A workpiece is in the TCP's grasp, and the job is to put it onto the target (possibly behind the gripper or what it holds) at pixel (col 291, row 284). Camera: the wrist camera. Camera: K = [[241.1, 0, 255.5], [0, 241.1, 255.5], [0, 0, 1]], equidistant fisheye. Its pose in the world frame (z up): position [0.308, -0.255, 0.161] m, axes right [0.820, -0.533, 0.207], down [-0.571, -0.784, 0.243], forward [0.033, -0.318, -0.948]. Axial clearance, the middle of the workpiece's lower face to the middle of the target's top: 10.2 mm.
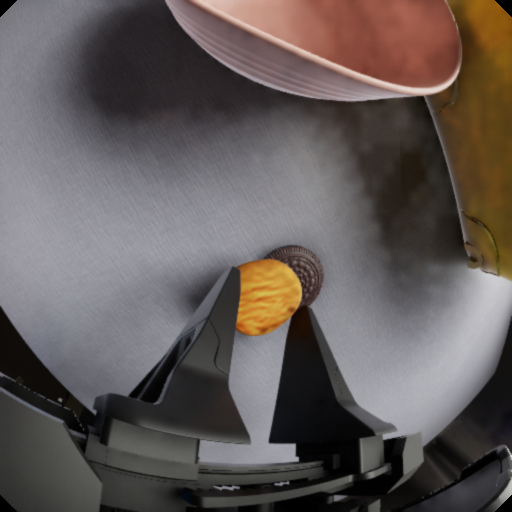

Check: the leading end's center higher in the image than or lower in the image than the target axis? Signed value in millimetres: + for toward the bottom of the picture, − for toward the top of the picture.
1.1
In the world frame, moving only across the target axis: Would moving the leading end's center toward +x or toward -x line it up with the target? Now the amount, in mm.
+x, 18.6 mm
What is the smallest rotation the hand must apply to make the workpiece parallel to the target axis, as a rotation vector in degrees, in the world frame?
[-8, 1, 0]
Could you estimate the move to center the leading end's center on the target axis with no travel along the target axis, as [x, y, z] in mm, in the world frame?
[18.6, -10.8, 0.0]
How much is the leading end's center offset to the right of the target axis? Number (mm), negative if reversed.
-21.5
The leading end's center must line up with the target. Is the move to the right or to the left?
Right
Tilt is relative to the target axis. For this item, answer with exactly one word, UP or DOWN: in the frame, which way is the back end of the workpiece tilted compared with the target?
DOWN
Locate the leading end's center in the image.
[258, 296]
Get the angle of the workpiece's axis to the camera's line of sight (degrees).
35°
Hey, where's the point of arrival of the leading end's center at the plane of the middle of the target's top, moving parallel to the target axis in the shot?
[254, 289]
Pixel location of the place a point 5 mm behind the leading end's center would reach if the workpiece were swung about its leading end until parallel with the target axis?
[261, 300]
